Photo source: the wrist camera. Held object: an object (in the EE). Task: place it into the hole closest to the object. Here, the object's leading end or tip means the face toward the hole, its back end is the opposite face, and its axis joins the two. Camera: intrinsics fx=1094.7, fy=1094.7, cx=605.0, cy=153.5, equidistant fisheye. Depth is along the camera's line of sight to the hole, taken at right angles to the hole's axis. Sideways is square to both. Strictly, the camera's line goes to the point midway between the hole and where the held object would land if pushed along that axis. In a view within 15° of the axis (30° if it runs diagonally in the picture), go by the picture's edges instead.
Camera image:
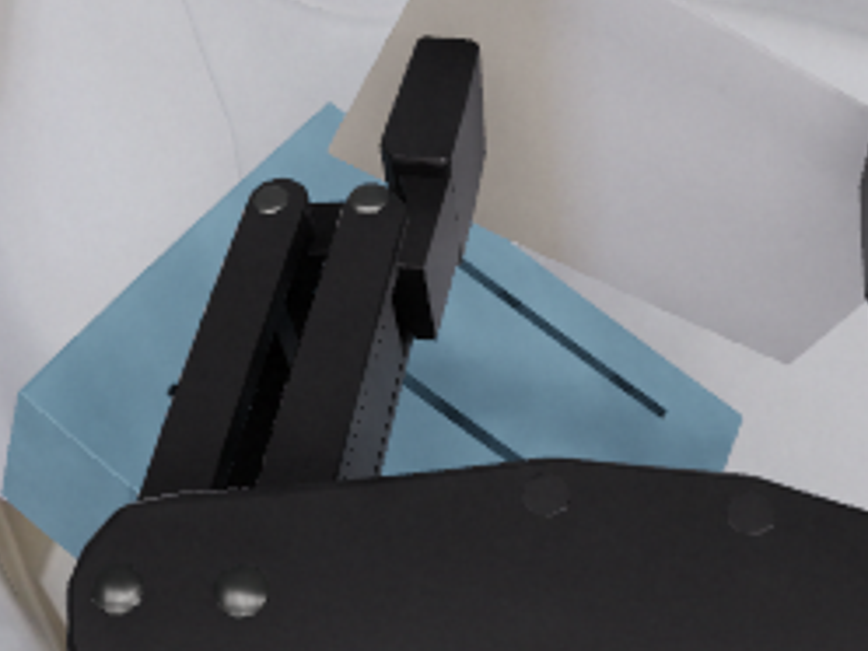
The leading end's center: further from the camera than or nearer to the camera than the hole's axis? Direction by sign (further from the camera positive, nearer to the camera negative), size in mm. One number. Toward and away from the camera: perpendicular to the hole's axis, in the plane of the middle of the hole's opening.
-6.7

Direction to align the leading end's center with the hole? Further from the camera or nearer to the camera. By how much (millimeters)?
further, 6.7 mm

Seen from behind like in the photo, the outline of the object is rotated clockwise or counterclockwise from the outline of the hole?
counterclockwise

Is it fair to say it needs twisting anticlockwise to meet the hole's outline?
No

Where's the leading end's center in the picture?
[572, 267]

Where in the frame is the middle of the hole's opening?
[443, 407]

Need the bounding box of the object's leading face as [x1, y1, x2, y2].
[328, 150, 786, 366]

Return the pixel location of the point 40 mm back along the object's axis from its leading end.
[738, 75]

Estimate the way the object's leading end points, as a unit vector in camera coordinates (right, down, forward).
[-0.50, 0.61, 0.61]

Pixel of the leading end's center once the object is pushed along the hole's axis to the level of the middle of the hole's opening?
[424, 431]

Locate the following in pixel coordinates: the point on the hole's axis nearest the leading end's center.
[591, 241]
